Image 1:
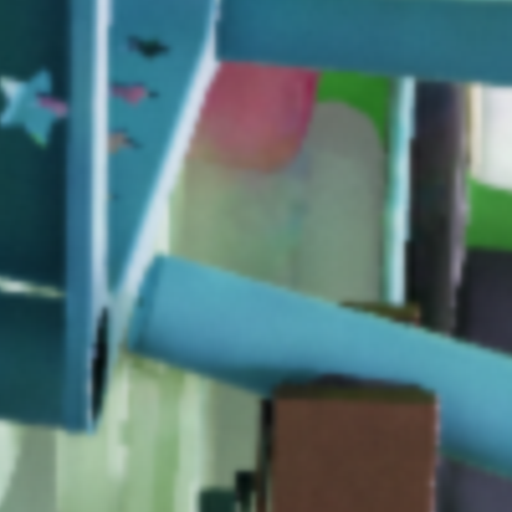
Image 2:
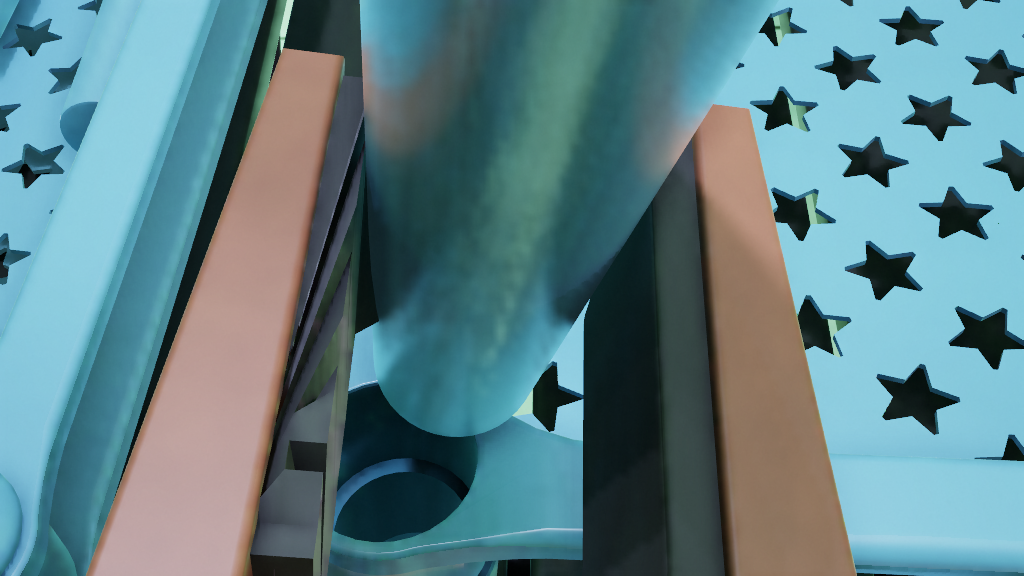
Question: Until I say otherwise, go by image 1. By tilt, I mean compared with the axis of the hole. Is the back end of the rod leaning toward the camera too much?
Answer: No

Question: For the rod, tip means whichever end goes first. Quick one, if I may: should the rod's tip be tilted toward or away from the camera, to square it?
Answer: Away

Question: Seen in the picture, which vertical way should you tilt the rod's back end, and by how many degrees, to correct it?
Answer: Up, 11°

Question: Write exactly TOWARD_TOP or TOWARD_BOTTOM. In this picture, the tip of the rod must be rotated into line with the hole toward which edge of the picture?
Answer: TOWARD_BOTTOM

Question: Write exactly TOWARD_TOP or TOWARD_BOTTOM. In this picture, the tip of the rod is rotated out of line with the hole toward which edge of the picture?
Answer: TOWARD_TOP

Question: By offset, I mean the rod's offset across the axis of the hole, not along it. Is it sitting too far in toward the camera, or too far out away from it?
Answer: Too far out away from it

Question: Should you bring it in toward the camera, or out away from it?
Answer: In toward the camera

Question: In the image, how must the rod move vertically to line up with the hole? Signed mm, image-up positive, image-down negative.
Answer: -11.5 mm
